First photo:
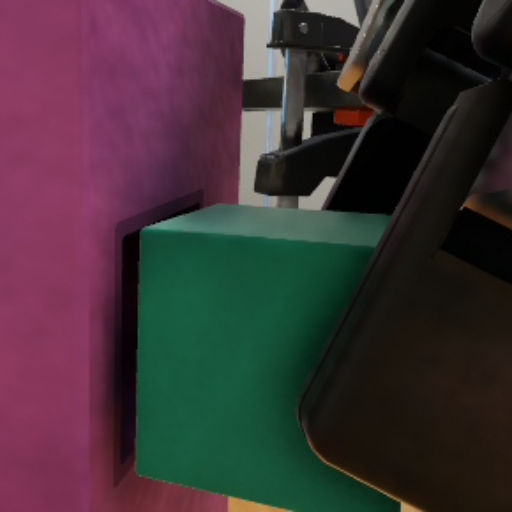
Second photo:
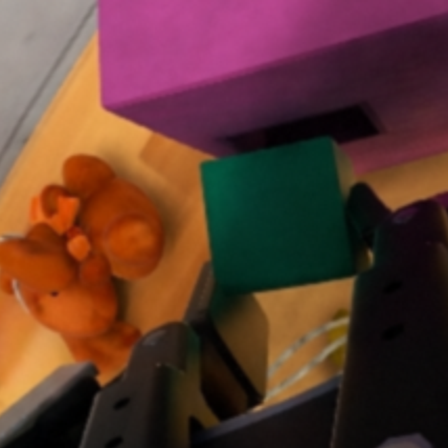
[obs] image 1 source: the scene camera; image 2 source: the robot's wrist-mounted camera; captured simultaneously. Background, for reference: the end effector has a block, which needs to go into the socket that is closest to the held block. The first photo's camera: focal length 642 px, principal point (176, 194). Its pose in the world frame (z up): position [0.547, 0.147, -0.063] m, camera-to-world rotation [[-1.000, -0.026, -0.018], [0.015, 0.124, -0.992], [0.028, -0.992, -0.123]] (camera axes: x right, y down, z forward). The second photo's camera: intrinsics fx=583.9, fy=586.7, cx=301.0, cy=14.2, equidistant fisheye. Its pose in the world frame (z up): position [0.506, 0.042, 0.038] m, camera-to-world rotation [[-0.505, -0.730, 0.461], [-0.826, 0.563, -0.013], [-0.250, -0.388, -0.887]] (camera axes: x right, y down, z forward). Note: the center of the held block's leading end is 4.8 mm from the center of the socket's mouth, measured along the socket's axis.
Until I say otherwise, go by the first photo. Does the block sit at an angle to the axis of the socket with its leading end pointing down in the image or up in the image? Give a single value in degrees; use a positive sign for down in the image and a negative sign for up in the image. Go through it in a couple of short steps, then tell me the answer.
Leading end at (180, 320)
10 mm back along its center line: (252, 330)
If it were straight, that would be at (253, 331)
The difference has a component of 0.5 px up in the image
At about 7.9 px/mm, that's 0.5 / 7.9 = 0.1 mm
Its rear end leans asin(0.1 / 10) = 1° that way, so its leading end points down in the image
Answer: 1

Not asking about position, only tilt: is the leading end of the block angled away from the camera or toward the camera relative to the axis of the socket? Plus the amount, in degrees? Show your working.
Leading end at (180, 320)
10 mm back along its center line: (252, 330)
If it were straight, that would be at (253, 331)
The difference has a component of 0.2 px toward the camera
At about 1.63 px/mm, that's 0.2 / 1.63 = 0.1 mm
Its rear end leans asin(0.1 / 10) = 1° that way, so its leading end points away from the camera
Answer: away, 1 deg

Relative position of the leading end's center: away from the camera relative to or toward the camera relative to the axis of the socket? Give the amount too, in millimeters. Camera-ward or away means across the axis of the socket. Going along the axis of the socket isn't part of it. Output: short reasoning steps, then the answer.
The first photo: leading end at (180, 320), socket at (165, 317)
The second photo: leading end at (280, 161), socket at (308, 136)
Let g be the gap along the axis, d the offset away from the first photo's camera, and s the offset downward in the first photo
s ≈ 0.1 mm
In the first photo it looks 2.1 mm out along the axis: 0.94 g + 0.34 d = 2.1
In the second photo it looks -7.2 mm across the axis (right is positive): 0.99 d - 0.13 s = -7.2
Solving: g = 4.9 mm, d = -7.3 mm
Answer: toward, 7.3 mm

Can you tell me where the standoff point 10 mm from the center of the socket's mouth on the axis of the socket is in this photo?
(230, 327)

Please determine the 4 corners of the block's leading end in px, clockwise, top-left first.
(137, 227), (216, 202), (210, 386), (132, 476)

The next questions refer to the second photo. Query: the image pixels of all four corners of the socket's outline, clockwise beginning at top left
(223, 138), (358, 105), (380, 133), (268, 160)

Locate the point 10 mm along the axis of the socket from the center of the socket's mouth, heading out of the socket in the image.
(315, 177)

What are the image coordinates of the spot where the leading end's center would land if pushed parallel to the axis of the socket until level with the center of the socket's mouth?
(277, 141)

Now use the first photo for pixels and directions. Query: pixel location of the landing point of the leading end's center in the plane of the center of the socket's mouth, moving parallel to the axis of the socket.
(147, 315)

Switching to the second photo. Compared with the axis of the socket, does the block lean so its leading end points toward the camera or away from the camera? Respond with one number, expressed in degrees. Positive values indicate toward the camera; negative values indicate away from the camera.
0
